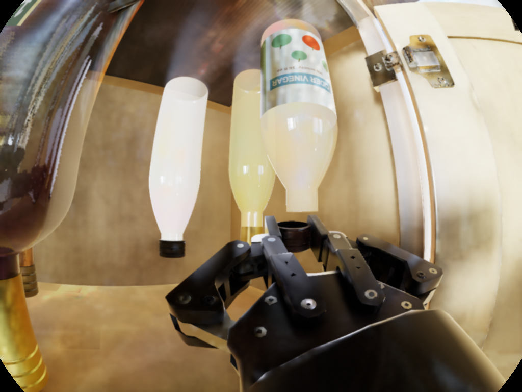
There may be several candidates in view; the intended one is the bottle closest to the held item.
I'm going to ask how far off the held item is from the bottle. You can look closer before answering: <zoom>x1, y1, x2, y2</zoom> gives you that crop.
<zoom>240, 190, 340, 290</zoom>
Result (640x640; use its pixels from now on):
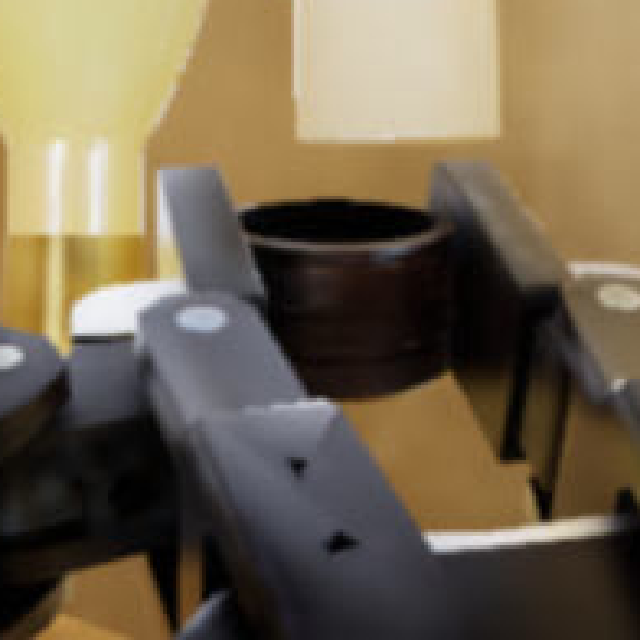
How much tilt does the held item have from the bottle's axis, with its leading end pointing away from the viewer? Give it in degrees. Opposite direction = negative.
-12
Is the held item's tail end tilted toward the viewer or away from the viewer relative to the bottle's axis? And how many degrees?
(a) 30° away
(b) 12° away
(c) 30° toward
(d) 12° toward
b
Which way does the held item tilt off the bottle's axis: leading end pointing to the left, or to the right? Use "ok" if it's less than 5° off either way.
ok
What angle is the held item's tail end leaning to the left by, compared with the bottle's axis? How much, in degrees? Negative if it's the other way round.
1
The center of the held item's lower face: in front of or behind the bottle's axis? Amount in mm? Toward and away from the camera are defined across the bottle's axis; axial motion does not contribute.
Unclear from this view: probably between 16.0 mm in front and 10.0 mm behind. A closer look or another angle would help.
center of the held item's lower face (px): (334, 220)
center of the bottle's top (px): (398, 138)
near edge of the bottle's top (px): (400, 131)
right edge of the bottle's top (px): (501, 136)
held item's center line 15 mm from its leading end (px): (332, 340)
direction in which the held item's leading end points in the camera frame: [-0.01, -1.00, -0.08]
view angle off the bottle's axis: 87°
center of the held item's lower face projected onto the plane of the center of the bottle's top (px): (333, 138)
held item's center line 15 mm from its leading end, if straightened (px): (334, 345)
